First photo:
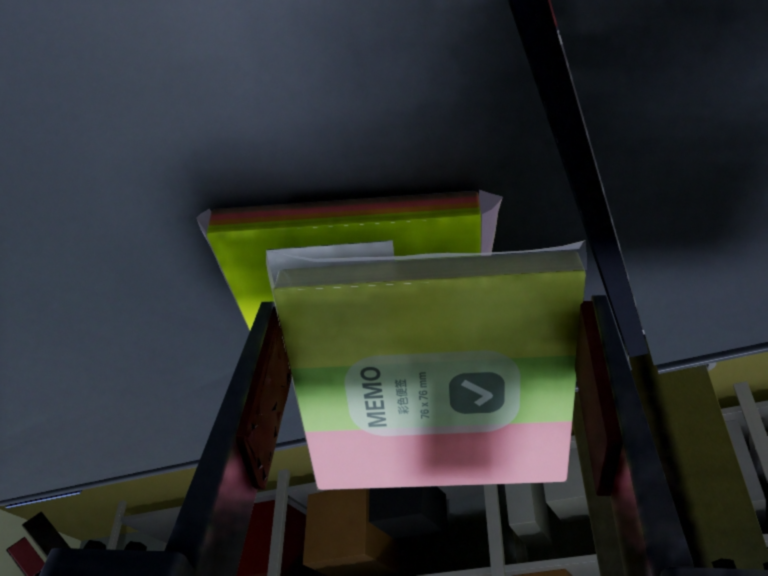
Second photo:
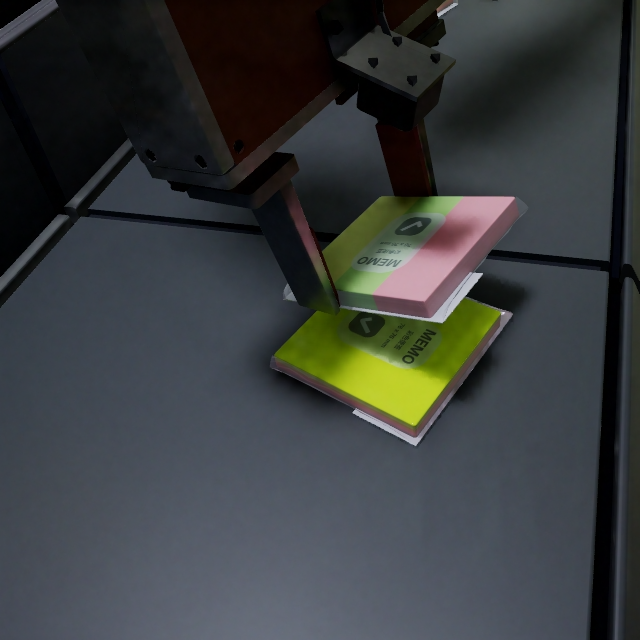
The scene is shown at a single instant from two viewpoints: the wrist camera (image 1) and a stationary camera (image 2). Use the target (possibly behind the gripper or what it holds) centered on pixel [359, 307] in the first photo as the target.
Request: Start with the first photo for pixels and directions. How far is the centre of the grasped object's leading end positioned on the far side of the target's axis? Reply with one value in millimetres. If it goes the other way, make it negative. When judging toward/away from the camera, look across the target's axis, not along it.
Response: -5.3

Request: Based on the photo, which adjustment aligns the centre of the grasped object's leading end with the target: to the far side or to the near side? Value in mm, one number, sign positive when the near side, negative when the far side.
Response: -5.3

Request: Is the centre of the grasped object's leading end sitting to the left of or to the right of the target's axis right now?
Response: Right

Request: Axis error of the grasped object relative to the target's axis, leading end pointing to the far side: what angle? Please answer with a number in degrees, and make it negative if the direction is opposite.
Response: 18

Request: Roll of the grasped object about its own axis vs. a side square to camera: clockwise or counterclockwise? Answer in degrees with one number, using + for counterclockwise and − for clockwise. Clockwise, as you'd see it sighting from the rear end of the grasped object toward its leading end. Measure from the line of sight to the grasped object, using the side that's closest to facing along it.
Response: 2
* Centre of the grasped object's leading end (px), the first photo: (430, 371)
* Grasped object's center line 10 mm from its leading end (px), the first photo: (431, 395)
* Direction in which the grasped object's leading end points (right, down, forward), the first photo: [0.03, -0.57, 0.82]
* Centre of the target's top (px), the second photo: (388, 332)
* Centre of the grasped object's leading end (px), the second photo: (405, 259)
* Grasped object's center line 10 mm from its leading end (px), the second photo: (398, 241)
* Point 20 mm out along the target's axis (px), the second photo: (385, 301)
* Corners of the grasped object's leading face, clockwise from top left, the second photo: (284, 301), (378, 211), (533, 215), (442, 326)
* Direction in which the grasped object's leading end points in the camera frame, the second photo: [0.36, 0.78, 0.51]
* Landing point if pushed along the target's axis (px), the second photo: (407, 302)
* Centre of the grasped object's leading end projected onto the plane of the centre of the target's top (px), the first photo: (427, 297)

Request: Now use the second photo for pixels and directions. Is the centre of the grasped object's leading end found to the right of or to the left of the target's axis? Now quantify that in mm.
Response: 9.9 mm right

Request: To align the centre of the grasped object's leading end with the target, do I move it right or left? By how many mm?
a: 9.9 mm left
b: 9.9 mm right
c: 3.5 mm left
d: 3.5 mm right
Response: a
